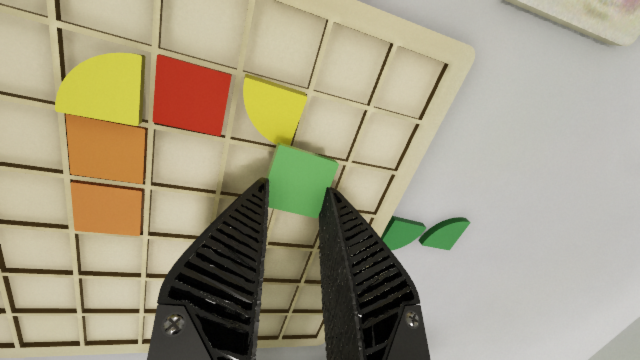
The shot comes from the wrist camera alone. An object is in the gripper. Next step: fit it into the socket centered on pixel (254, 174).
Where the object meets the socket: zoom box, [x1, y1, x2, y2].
[140, 20, 410, 290]
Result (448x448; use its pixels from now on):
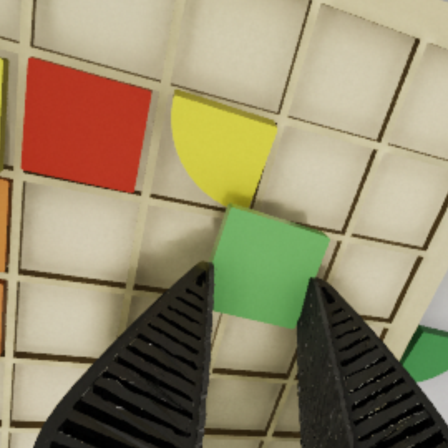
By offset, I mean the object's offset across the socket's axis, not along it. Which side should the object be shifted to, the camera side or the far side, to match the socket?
The far side, 5.3 mm.
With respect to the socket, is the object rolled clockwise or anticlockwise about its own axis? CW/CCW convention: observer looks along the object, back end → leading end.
clockwise
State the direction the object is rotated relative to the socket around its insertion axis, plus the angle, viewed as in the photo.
clockwise, 6°
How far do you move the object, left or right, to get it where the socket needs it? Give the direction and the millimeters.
18.6 mm left
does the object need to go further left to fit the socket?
yes
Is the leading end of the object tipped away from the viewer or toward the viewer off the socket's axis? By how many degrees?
away, 9°
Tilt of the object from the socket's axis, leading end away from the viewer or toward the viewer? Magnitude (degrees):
away, 9°
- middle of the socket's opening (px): (190, 256)
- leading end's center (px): (261, 265)
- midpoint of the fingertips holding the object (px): (258, 274)
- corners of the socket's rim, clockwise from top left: (147, 203), (248, 223), (226, 302), (132, 289)
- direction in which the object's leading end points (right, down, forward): [-0.26, -0.34, 0.90]
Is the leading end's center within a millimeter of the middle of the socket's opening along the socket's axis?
no
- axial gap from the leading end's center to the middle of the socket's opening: 20.3 mm
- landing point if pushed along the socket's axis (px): (250, 230)
